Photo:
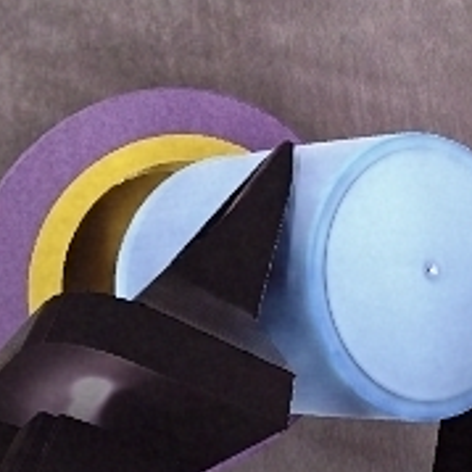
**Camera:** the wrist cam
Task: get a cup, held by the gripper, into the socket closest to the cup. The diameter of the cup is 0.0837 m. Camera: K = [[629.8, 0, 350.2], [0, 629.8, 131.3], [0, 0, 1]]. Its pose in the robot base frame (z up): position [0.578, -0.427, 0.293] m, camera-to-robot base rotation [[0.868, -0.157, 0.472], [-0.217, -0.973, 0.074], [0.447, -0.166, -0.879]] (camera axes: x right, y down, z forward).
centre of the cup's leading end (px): (242, 275)
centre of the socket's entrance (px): (187, 274)
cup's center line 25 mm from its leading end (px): (271, 274)
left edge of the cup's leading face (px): (114, 278)
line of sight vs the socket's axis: 12.6°
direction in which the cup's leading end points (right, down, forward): [-0.50, 0.20, 0.84]
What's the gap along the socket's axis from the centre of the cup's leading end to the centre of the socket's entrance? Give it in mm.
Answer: Can't tell exactly when looking along the axis: about 18 to 44 mm. A side view would settle it.
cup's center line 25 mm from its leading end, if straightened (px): (267, 278)
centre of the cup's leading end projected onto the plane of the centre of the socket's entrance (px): (223, 273)
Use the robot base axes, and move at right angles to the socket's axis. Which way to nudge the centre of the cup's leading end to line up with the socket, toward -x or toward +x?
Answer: -x
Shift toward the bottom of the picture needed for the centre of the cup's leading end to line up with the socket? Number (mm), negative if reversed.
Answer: 0
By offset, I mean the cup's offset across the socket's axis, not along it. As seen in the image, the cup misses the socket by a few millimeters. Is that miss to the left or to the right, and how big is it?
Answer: To the right, 13 mm
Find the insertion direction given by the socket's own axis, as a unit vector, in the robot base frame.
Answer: [0.00, 0.00, -1.00]
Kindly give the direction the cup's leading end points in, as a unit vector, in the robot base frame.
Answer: [-0.07, -0.03, -1.00]
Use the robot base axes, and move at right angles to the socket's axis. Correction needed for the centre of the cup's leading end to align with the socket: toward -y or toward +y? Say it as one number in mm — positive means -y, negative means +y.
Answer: -3
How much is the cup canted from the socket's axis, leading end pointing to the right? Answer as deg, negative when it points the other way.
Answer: -3.6
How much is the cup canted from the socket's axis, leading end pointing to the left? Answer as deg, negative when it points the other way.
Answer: 3.6
